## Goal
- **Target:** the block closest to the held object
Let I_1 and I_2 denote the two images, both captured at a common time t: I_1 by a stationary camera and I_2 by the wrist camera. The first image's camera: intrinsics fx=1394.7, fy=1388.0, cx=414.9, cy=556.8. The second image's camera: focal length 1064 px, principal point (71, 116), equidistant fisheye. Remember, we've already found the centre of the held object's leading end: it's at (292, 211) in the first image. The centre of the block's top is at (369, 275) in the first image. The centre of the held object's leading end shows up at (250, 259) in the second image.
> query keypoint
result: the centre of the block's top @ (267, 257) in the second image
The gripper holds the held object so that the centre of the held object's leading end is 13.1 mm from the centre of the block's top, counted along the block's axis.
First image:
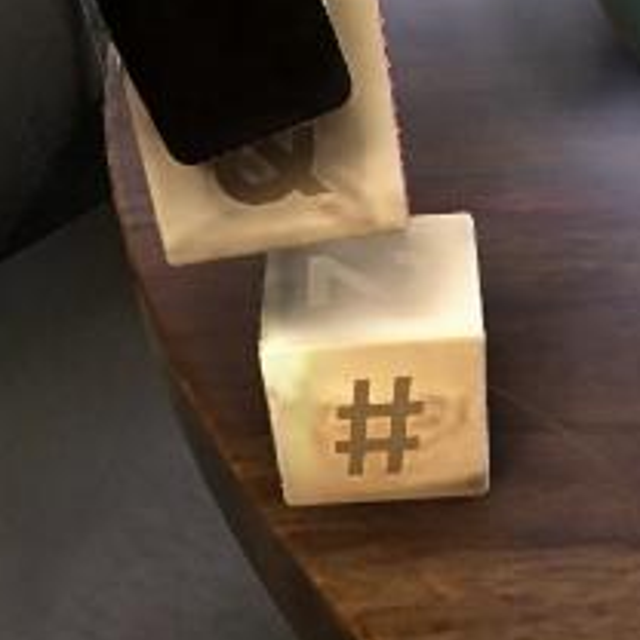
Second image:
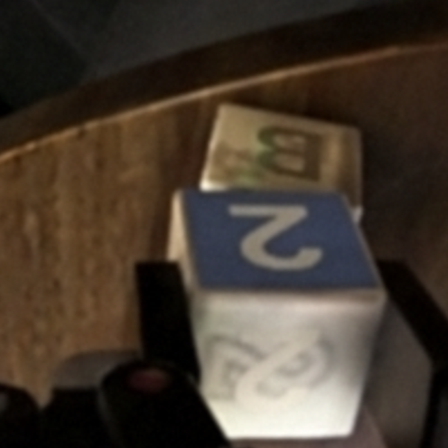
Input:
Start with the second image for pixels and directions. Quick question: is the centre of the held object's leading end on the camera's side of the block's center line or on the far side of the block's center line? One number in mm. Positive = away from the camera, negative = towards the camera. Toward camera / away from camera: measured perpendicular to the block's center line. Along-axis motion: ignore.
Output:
-9.2

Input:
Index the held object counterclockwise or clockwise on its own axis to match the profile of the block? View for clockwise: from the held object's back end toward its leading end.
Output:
Clockwise

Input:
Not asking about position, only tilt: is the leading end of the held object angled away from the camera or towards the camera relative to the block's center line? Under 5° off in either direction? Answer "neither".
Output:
neither

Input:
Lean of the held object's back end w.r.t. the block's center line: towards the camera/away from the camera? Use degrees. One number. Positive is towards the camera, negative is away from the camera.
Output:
3

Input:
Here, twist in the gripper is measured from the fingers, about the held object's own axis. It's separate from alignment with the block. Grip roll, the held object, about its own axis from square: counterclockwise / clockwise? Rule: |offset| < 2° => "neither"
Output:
neither

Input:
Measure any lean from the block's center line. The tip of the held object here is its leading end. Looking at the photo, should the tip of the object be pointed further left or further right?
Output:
It should be pointed further right.

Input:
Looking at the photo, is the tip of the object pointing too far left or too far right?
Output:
It's pointing too far left.
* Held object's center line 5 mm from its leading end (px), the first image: (284, 173)
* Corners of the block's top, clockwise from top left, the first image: (267, 222), (472, 208), (484, 334), (255, 348)
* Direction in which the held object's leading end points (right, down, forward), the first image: [0.14, 0.83, 0.54]
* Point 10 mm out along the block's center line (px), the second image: (263, 291)
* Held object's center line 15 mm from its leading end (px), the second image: (263, 312)
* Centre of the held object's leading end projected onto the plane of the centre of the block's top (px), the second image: (257, 216)
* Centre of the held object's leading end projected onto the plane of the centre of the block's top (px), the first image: (304, 295)

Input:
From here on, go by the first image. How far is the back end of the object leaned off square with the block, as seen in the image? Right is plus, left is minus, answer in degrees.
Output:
-3°
